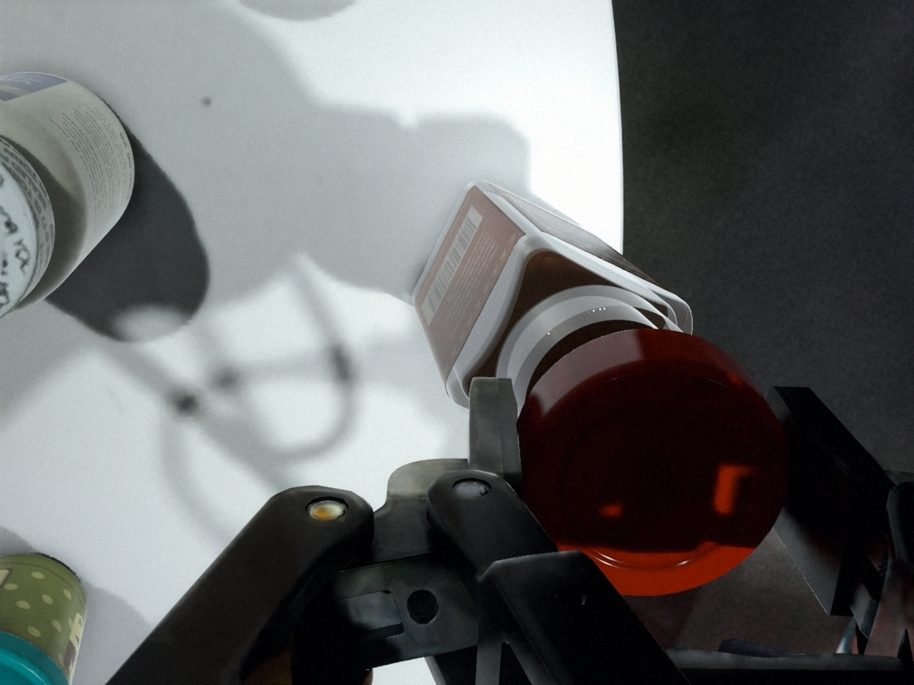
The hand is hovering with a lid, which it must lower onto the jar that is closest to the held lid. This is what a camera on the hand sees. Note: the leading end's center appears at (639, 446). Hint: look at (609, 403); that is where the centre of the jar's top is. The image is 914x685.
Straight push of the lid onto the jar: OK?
Not yet. Tilt the lid's tail end 8.0° right and 3.7° up in the image, pivoting on its leading end. Shift the lid 0.7 mm left and 1.7 mm up in the image. Then slide it straight on.
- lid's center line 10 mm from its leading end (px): (650, 475)
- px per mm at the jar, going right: 5.1
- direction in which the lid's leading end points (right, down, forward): [-0.01, -0.38, 0.93]
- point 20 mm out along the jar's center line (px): (644, 447)
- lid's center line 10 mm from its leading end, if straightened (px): (659, 471)
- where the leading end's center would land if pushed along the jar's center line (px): (612, 411)
